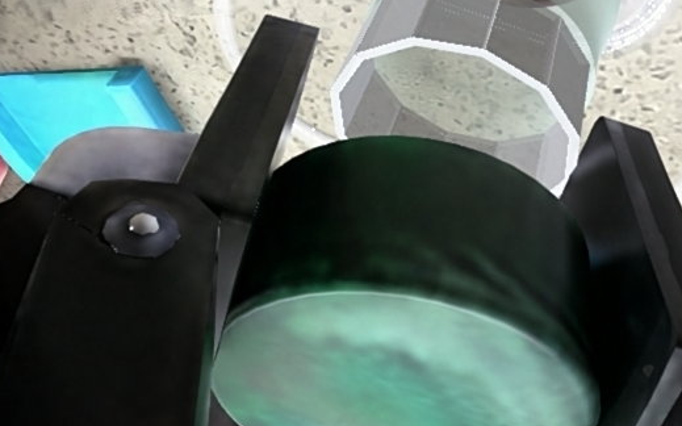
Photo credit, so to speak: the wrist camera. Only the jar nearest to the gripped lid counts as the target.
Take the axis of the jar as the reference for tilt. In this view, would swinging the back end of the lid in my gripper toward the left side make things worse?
No

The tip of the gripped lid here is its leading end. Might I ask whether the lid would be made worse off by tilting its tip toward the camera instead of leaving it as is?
No

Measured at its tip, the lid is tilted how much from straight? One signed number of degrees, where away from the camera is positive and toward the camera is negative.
+5°
